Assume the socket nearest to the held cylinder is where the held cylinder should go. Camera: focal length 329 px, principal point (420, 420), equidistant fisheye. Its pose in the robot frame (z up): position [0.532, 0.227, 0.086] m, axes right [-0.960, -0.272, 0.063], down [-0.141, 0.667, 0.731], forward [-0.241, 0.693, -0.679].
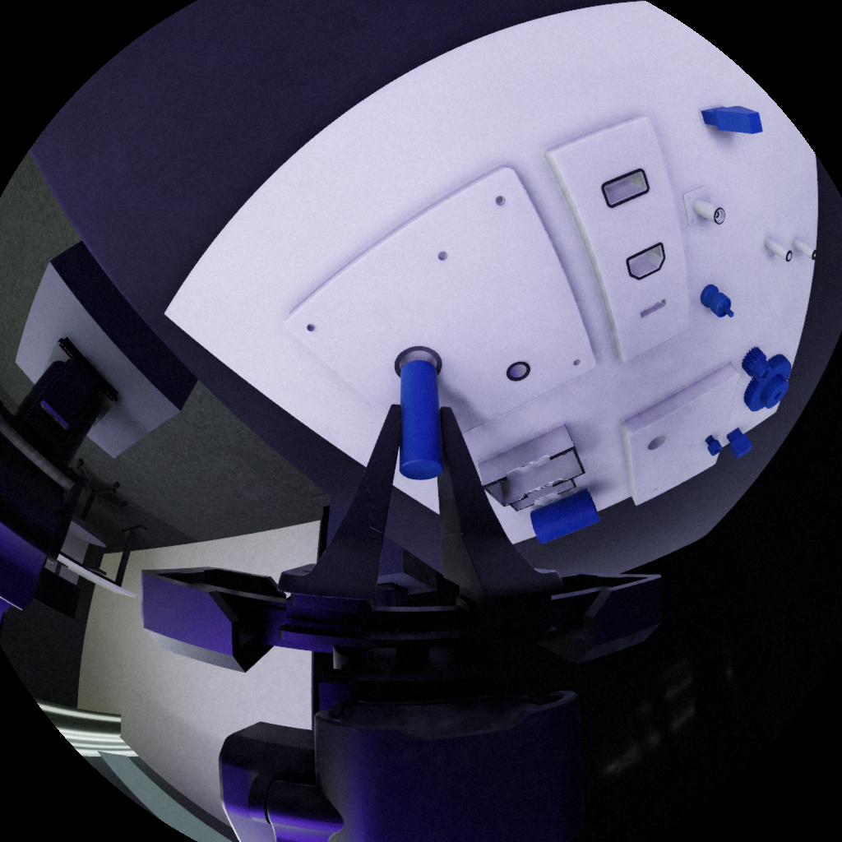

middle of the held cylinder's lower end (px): (418, 372)
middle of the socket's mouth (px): (418, 365)
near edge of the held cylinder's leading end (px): (417, 359)
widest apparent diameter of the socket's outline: 37 px
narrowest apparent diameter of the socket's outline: 29 px
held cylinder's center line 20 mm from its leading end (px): (419, 407)
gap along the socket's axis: 4 mm
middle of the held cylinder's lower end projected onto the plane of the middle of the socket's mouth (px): (418, 366)
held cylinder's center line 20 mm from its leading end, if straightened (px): (421, 402)

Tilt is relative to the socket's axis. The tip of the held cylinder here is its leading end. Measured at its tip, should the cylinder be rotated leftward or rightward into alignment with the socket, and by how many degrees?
Leftward, 2.8°

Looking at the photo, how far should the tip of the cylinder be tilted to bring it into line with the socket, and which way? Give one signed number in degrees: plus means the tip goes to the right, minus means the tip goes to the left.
-2.8°

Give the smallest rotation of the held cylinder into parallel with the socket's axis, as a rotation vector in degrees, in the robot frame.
[8, 0, 0]

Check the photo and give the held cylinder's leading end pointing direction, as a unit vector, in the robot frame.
[0.00, -0.14, -0.99]

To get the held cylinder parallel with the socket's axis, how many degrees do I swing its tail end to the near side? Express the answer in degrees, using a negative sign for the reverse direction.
7.4

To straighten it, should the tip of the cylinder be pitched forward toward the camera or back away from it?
The tip should be pitched back away from the camera.

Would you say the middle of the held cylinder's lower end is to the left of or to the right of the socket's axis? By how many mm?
0 mm
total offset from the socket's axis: 0 mm
